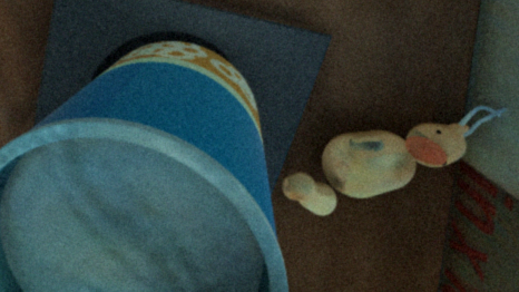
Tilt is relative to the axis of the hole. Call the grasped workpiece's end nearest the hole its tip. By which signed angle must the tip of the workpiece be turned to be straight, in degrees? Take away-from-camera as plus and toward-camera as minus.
-9°
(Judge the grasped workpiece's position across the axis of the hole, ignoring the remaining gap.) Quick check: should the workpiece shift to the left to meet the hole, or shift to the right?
It should shift to the left.
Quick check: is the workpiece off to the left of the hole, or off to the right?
It's off to the right.
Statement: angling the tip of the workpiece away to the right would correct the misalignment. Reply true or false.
false
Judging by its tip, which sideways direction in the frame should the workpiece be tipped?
Left
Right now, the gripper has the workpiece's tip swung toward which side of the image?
Right
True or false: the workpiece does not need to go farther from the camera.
True
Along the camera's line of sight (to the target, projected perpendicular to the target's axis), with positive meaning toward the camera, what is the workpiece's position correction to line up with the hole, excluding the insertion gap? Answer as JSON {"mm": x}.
{"mm": 2}
